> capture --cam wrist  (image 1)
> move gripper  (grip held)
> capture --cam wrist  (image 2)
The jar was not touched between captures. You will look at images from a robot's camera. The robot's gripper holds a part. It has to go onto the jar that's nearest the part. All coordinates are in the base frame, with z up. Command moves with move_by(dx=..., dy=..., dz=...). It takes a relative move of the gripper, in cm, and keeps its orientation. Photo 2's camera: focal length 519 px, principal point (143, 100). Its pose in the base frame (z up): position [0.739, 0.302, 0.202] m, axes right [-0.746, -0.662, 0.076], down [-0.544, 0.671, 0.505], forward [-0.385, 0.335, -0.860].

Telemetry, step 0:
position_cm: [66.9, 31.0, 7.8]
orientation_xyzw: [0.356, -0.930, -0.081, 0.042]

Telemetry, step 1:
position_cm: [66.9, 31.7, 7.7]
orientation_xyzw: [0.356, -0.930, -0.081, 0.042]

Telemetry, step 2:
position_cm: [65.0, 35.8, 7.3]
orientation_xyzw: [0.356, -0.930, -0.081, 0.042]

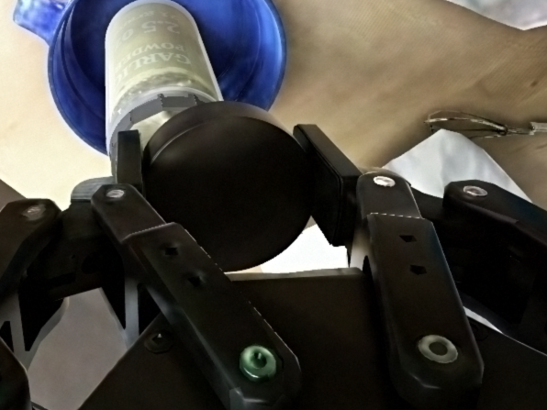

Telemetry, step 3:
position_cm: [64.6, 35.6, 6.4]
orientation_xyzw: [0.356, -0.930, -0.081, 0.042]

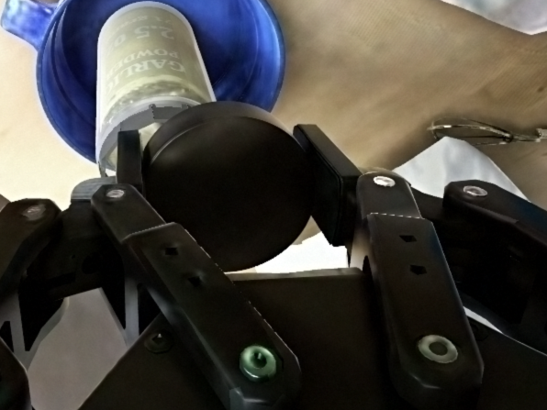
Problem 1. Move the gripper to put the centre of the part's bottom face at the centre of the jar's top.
move_by(dx=0.5, dy=1.7, dz=-1.5)
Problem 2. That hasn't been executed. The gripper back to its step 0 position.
move_by(dx=2.3, dy=-4.6, dz=1.4)
